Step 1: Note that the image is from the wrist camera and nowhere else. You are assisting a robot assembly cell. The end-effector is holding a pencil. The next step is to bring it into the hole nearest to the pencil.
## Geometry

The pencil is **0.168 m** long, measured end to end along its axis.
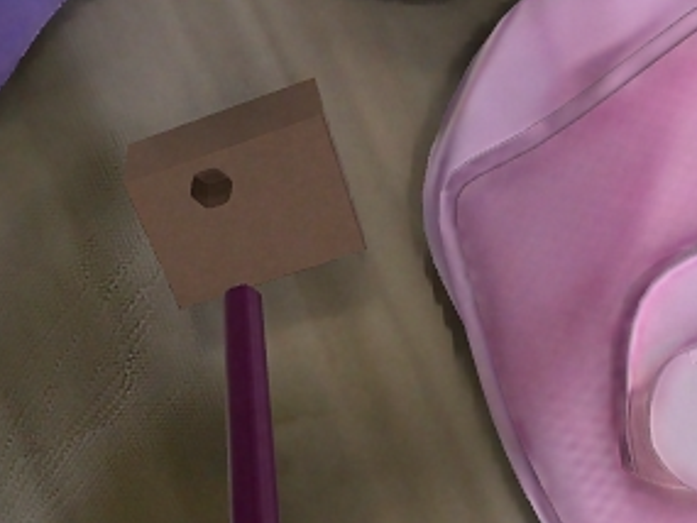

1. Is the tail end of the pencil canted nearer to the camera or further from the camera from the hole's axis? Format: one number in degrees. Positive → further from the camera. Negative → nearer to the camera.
4
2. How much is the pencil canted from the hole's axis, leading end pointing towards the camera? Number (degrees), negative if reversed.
4
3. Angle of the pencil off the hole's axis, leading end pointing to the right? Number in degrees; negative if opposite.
0
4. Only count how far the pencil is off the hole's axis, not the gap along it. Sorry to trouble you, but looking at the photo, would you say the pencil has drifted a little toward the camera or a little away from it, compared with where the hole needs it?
away
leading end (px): x=241, y=299
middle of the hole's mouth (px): x=211, y=188
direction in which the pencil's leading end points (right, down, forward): [-0.01, -0.65, 0.76]
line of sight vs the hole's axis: 25 degrees
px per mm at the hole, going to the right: 4.3
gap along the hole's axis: 45.4 mm
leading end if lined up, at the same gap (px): x=212, y=285
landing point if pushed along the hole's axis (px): x=237, y=200
